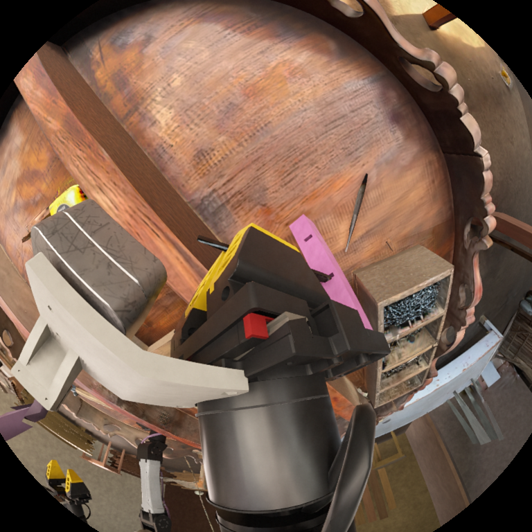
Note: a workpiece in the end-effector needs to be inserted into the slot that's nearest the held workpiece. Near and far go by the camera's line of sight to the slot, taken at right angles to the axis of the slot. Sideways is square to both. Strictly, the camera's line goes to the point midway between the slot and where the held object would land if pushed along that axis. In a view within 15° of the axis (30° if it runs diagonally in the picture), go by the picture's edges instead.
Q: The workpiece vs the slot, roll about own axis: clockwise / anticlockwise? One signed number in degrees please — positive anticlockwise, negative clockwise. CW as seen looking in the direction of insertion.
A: -8

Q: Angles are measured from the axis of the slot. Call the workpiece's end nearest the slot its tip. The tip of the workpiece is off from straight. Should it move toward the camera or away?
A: away

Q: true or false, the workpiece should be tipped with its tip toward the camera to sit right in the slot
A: false

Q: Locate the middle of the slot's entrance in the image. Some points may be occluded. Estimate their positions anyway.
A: x=328, y=277

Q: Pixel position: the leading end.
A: x=327, y=279

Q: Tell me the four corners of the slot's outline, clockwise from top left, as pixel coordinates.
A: x=323, y=278, x=332, y=271, x=334, y=275, x=325, y=282

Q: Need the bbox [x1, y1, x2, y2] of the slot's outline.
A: [323, 271, 334, 282]

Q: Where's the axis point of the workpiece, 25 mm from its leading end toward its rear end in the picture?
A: x=313, y=275

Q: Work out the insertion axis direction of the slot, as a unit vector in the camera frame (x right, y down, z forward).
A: [0.66, 0.29, 0.69]

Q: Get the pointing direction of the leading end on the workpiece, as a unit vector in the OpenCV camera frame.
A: [0.74, 0.20, 0.64]

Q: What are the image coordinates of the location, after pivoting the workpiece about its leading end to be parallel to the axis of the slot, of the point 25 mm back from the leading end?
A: x=315, y=272

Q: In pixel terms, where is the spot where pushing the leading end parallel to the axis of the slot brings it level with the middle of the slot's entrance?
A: x=328, y=279
